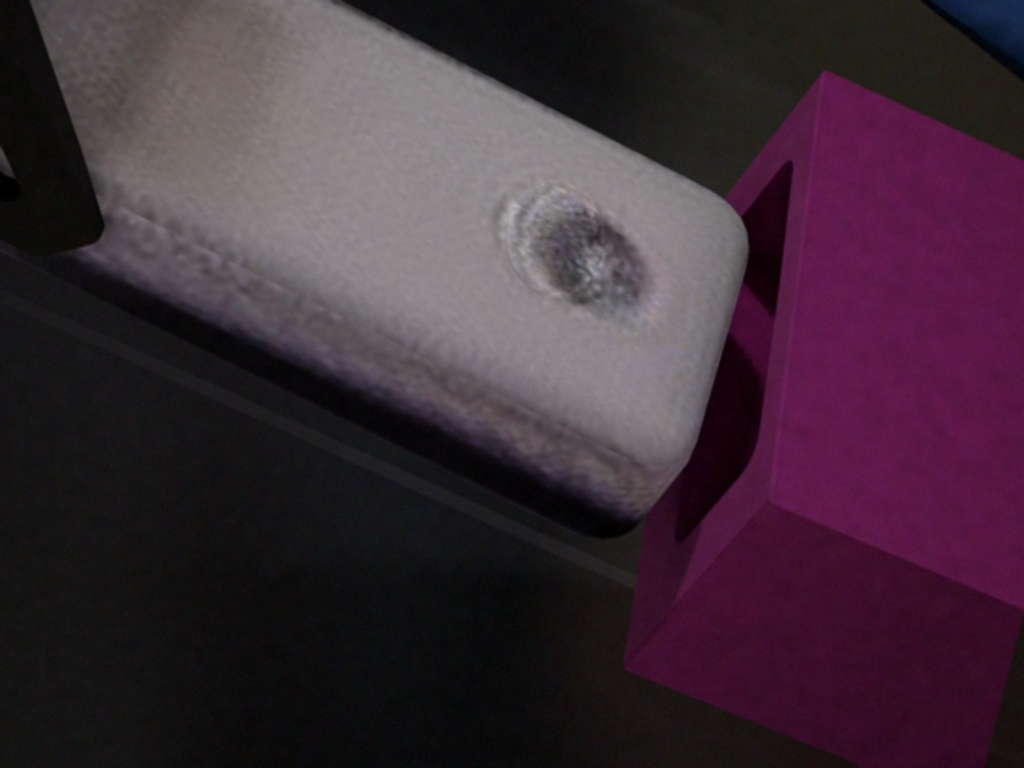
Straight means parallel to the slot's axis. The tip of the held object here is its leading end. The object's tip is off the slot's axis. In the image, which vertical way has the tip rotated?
Down
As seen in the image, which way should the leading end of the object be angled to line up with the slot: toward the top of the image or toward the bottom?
top
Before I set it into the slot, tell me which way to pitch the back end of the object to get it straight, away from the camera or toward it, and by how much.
Toward the camera by 5°
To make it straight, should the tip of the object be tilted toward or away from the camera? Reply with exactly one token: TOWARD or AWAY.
AWAY
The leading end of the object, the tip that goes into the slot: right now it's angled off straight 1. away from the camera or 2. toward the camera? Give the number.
2
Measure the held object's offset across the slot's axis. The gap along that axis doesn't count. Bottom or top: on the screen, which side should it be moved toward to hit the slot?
top
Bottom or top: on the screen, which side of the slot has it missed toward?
bottom
